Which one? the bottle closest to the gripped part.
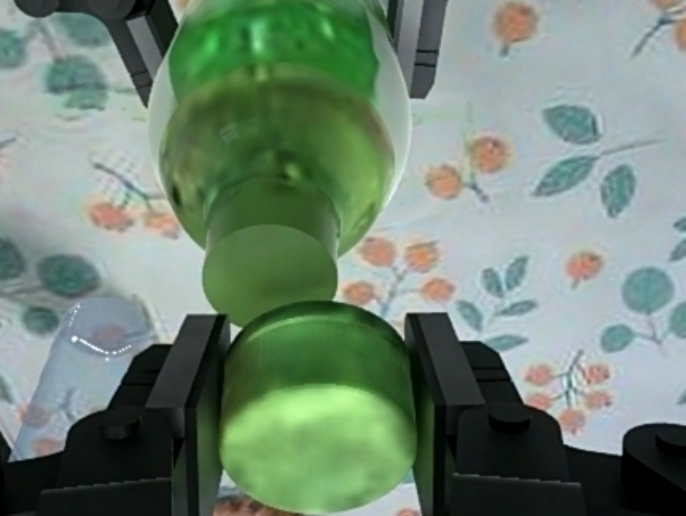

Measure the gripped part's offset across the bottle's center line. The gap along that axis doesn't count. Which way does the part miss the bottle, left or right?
right

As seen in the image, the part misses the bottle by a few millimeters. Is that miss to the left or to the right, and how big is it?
To the right, 8.9 mm

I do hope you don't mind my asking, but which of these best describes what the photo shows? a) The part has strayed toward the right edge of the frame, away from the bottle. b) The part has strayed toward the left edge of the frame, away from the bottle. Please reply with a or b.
a

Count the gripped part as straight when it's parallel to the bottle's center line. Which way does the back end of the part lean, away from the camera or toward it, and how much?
Away from the camera, 3 degrees.

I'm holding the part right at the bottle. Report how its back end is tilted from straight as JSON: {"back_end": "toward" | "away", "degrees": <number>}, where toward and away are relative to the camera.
{"back_end": "away", "degrees": 3}

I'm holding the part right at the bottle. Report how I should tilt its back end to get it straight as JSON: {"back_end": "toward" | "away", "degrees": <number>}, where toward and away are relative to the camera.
{"back_end": "toward", "degrees": 3}
